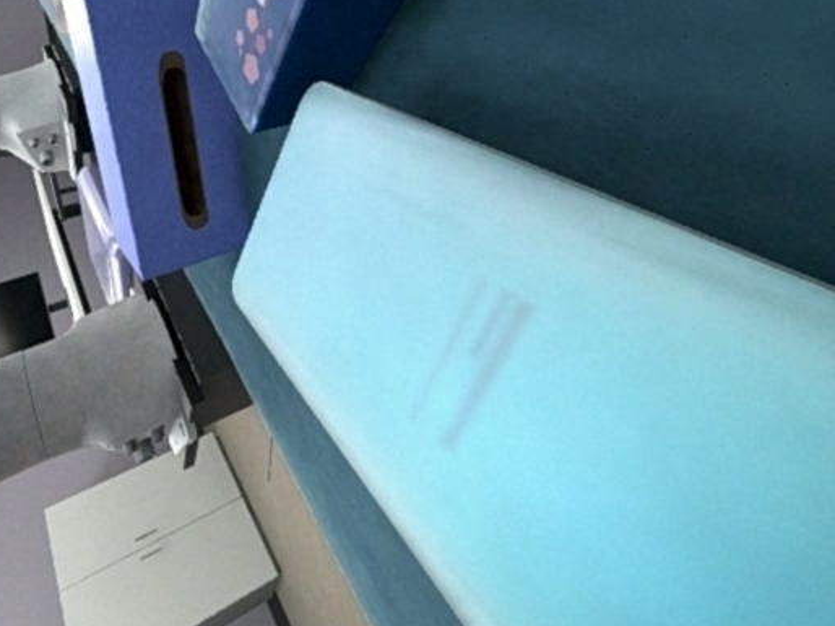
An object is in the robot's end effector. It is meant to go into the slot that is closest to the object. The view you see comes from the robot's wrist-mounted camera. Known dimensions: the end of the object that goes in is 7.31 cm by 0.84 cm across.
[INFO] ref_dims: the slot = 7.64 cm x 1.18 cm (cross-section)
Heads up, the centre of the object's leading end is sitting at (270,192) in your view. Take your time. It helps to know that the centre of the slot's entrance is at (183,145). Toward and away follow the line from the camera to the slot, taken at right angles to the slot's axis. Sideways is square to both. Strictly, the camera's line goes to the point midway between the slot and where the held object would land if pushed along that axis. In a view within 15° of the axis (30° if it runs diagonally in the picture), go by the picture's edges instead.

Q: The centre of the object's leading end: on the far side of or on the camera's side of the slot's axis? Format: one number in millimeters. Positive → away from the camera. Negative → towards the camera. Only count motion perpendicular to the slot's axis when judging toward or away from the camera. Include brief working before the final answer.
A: Leading end at (270,192), slot at (183,145)
Gap along the axis ≈ 101.6 mm
Pushed straight in, it lands at (164,133)
Its miss has a component of 23.1 px towards the camera
Scale that way ≈ 1.91 px/mm
Offset = 23.1 / 1.91 = 12.1 mm
Answer: -12.1
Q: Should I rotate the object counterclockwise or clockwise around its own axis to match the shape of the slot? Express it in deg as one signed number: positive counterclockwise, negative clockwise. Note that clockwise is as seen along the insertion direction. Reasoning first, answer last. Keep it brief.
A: Across its leading end, its midline runs from (235,286) to (310,87)
Matched to the slot, that would run from (274,280) to (266,86)
So it's rolled about 25° clockwise
Answer: 25
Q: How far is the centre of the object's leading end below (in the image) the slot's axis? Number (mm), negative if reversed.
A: -0.4
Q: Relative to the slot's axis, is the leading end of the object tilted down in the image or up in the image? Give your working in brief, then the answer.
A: Leading end at (270,192)
50 mm back along its center line: (379,283)
If it were straight, that would be at (386,256)
The difference has a component of 27.7 px down in the image
At about 4.55 px/mm, that's 27.7 / 4.55 = 6.1 mm
Its tail end leans asin(6.1 / 50) = 7° that way, so its leading end points up in the image
Answer: up
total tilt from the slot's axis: 8°
